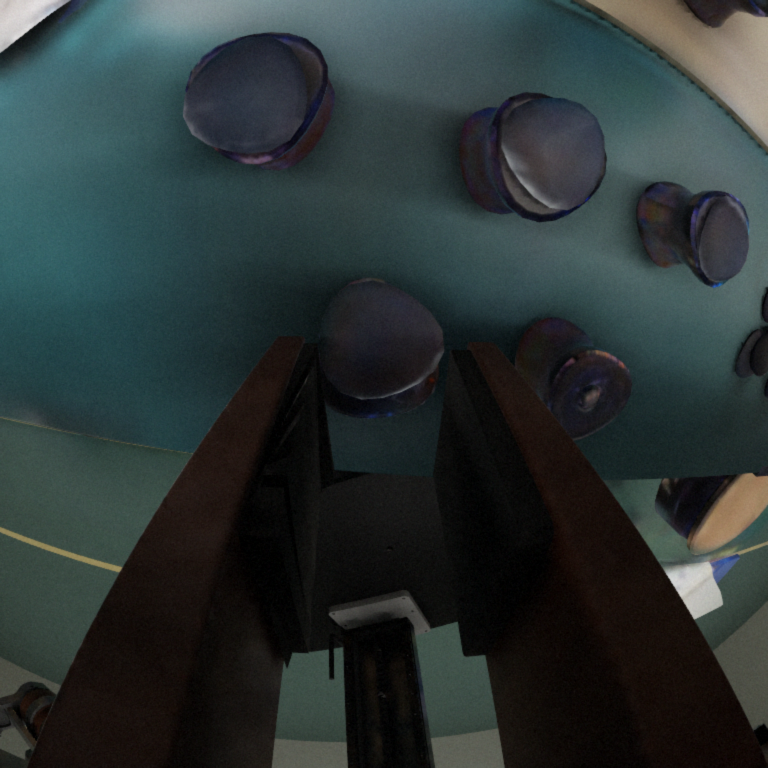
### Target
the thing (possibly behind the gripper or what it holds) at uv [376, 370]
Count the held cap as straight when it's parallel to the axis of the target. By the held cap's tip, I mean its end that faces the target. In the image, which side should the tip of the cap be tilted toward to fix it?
Left
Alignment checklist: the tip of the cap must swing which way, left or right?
left
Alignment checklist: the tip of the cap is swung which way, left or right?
right
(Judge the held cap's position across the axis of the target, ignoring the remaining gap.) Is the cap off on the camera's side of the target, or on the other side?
the camera's side
